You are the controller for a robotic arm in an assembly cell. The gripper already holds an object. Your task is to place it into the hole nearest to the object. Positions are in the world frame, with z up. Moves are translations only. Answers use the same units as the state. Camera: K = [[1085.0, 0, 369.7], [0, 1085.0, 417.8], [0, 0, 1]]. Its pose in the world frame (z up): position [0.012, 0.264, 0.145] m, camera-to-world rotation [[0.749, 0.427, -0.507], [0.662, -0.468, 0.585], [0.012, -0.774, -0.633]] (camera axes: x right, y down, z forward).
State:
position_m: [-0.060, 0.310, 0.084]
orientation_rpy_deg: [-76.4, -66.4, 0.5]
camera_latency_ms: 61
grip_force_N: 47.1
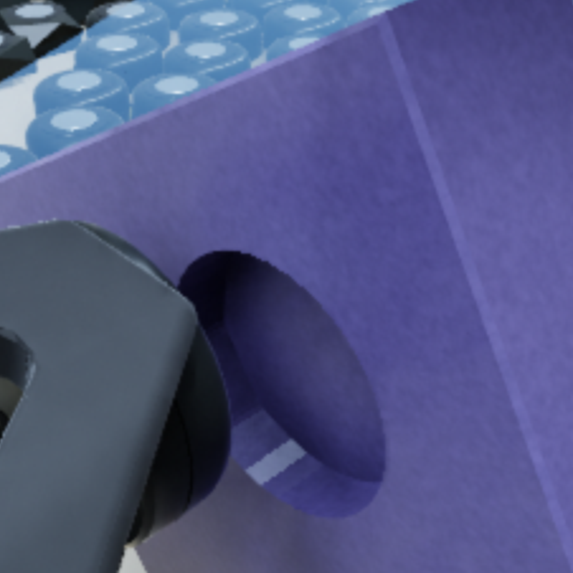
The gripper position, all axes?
[-0.060, 0.310, 0.084]
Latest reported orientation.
[-76.4, -66.4, 0.5]
